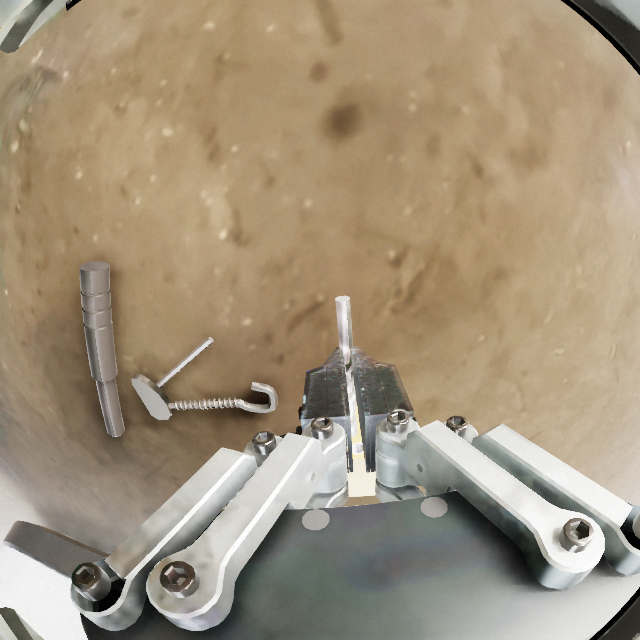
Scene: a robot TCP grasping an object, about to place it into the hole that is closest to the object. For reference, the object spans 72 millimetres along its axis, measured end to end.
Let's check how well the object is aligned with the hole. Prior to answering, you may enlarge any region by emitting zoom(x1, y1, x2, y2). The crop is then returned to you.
zoom(310, 390, 410, 490)
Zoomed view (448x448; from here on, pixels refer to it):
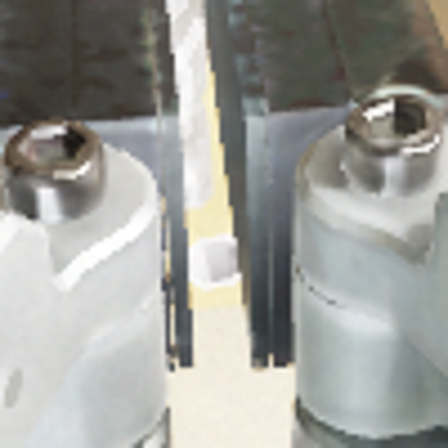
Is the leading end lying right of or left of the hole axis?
left
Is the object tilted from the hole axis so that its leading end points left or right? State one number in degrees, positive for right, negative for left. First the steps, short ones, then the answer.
Leading end at (187, 191)
20 mm back along its center line: (179, 58)
If it were straight, that would be at (157, 55)
The difference has a component of 20.4 px right
At about 9.71 px/mm, that's 20.4 / 9.71 = 2.1 mm
Its tail end leans asin(2.1 / 20) = 6° that way, so its leading end points left
So: -6
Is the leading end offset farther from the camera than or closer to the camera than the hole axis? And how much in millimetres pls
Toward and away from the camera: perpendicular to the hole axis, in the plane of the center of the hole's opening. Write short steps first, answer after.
Leading end at (187, 191), hole at (215, 261)
Gap along the axis ≈ 17.6 mm
Pushed straight in, it lands at (209, 293)
Its miss has a component of 29.8 px closer to the camera
Scale that way ≈ 5.94 px/mm
Offset = 29.8 / 5.94 = 5.0 mm
So: closer, 5.0 mm
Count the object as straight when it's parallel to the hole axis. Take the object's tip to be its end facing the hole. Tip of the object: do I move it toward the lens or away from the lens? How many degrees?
Toward the lens, 3°
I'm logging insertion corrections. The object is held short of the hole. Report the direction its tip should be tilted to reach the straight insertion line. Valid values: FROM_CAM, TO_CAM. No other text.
TO_CAM
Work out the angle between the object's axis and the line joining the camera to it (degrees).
44°
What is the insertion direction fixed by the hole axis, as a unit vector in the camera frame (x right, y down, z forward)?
[0.21, 0.90, 0.39]
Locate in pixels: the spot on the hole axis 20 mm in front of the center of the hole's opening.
(191, 144)
